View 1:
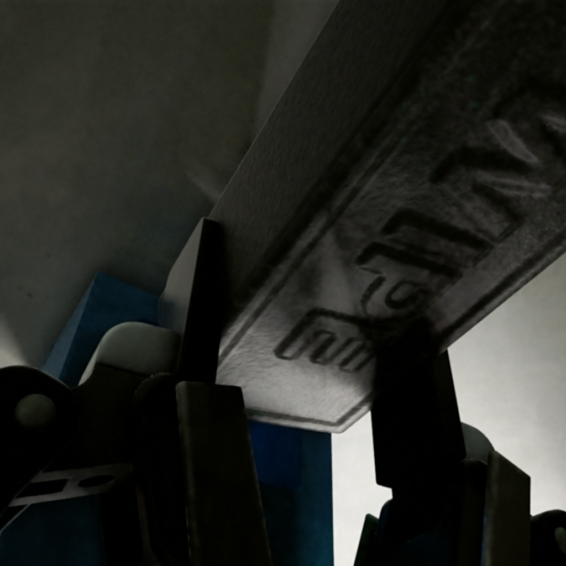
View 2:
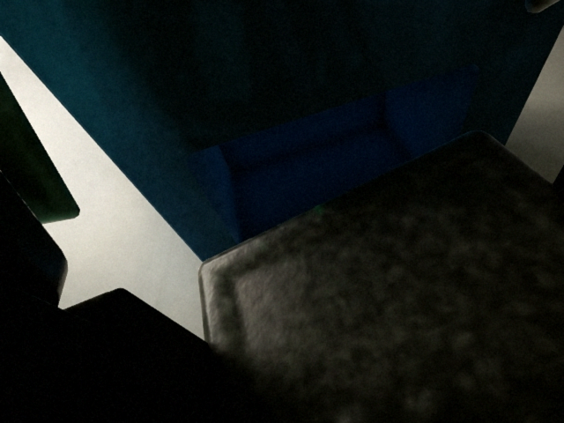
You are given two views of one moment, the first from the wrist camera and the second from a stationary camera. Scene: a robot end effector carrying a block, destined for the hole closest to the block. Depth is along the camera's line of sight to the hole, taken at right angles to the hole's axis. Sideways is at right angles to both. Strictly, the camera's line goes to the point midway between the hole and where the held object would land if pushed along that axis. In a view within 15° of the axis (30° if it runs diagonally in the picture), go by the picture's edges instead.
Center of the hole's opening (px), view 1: (218, 403)
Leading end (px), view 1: (249, 368)
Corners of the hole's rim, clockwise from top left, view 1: (137, 315), (303, 382), (301, 494), (105, 431)
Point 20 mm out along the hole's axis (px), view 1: (258, 365)
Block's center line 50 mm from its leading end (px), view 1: (364, 238)
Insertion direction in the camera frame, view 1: [-0.54, 0.57, 0.62]
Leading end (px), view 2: (345, 239)
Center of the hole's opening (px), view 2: (336, 179)
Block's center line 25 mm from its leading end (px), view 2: (416, 376)
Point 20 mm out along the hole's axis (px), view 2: (377, 260)
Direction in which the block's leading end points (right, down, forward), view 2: [-0.27, -0.73, 0.62]
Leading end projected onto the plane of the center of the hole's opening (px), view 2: (328, 199)
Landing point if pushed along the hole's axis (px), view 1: (228, 389)
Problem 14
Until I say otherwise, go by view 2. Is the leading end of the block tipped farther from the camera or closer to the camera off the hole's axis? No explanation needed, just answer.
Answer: Closer
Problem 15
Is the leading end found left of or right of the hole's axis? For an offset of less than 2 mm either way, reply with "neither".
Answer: Left
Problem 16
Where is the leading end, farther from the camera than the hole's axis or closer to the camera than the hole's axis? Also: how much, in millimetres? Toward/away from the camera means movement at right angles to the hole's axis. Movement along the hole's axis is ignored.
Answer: Farther, 4.7 mm
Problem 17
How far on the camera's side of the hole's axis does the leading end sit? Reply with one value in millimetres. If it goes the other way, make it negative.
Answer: -4.7
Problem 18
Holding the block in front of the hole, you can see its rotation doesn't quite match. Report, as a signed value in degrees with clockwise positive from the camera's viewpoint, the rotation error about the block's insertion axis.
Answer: -10 degrees
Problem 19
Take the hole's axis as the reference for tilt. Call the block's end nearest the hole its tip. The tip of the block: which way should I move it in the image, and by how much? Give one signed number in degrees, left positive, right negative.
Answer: -3°
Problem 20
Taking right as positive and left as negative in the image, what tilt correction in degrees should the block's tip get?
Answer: 3°
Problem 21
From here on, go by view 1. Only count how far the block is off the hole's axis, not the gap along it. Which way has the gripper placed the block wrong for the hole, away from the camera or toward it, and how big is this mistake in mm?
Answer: Away from the camera, 5.8 mm.
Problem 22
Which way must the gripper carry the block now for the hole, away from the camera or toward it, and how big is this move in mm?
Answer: Toward the camera, 5.8 mm.
